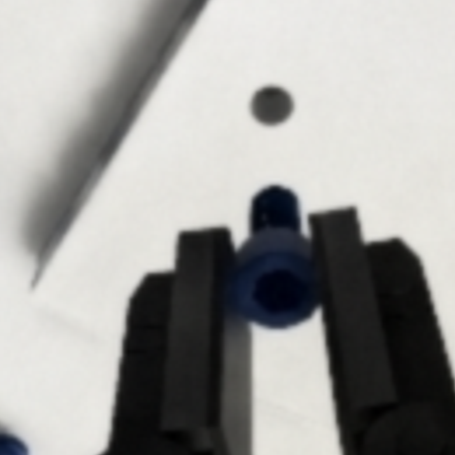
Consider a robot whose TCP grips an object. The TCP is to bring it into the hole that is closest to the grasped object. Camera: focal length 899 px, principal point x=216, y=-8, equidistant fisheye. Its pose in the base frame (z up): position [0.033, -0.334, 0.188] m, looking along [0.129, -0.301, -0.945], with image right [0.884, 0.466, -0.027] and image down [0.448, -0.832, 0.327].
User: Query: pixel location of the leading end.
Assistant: x=274, y=206
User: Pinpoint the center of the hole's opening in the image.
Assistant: x=271, y=105
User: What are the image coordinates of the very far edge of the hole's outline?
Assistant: x=272, y=125
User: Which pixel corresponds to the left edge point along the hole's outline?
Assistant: x=249, y=107
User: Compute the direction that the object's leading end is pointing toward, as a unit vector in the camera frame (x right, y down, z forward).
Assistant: [0.04, -0.20, 0.98]
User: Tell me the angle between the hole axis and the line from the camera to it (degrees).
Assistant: 26.3
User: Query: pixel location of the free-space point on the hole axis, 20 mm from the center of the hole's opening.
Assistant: x=274, y=152
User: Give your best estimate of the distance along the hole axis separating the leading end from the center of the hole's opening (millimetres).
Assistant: 42.6
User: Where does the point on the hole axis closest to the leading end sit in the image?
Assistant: x=278, y=218
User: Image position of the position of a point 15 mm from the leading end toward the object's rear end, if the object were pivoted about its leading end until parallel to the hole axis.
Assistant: x=277, y=259
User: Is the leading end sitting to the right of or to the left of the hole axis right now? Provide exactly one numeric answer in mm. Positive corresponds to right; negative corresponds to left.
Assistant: -0.5
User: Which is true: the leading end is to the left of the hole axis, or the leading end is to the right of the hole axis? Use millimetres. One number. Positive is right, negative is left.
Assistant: -0.5
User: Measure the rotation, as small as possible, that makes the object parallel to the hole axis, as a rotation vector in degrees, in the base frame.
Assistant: [7, 4, 0]
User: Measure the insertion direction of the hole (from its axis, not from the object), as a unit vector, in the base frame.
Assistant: [0.00, 0.00, -1.00]
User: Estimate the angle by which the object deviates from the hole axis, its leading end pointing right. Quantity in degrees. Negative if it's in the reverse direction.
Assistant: 0.2
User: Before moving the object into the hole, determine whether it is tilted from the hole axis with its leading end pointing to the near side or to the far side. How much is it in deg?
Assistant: 7.8° to the far side
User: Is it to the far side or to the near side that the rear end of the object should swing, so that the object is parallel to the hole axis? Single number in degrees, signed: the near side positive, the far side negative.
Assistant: -7.8
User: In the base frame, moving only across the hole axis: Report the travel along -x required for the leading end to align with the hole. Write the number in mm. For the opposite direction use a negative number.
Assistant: -1.7
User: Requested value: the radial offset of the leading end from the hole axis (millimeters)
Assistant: 2.5
